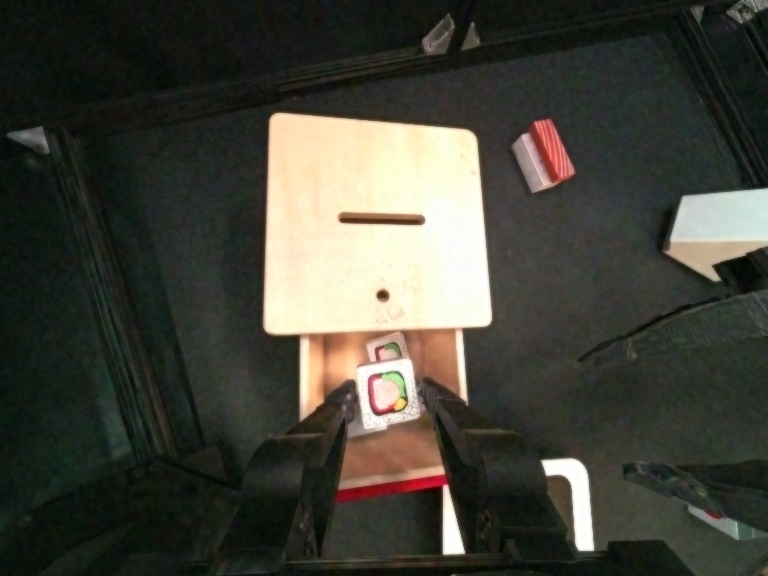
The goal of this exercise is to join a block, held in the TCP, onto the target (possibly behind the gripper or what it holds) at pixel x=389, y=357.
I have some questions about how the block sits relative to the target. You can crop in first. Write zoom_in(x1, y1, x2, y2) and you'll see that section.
zoom_in(310, 290, 450, 430)
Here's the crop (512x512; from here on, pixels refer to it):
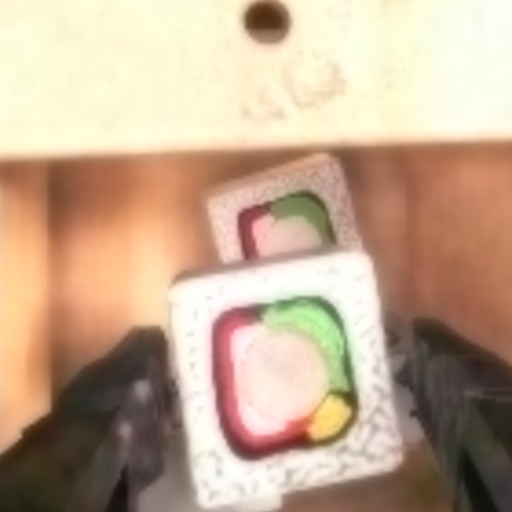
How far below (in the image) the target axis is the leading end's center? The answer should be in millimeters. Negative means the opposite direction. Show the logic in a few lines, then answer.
Leading end at [275, 352], target at [292, 246]
Gap along the axis ≈ 48.3 mm
Pushed straight on, it lands at [247, 298]
Its miss has a component of 50.2 px down in the image
Scale that way ≈ 4.02 px/mm
Offset = 50.2 / 4.02 = 12.5 mm
=> 12.5
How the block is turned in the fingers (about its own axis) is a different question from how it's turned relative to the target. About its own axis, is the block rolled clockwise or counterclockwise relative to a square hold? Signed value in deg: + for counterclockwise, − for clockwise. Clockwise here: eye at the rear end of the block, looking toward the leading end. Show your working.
Across its leading end, its midline runs from [182, 369] to [366, 336]
Square in the fingers, that would run from [181, 358] to [368, 347]
So it's rolled about 6° counterclockwise
=> 6
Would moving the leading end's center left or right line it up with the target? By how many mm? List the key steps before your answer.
Leading end at [275, 352], target at [292, 246]
Gap along the axis ≈ 48.3 mm
Pushed straight on, it lands at [247, 298]
Its miss has a component of 45.1 px left
Scale that way ≈ 3.85 px/mm
Offset = 45.1 / 3.85 = 11.7 mm
=> Right, 11.7 mm
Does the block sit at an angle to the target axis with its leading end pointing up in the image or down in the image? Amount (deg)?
Down, 7 deg
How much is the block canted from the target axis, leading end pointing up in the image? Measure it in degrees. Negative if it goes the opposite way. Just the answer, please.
-7
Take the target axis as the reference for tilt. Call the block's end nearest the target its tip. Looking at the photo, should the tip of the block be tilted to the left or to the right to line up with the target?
To the left.
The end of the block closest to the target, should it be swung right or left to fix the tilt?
It should be swung left.
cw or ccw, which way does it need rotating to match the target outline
ccw
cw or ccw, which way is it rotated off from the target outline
cw
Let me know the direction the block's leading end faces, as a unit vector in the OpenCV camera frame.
[-0.07, 0.24, 0.97]
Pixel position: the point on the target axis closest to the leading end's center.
[332, 286]
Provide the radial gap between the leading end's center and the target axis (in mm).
17.1 mm
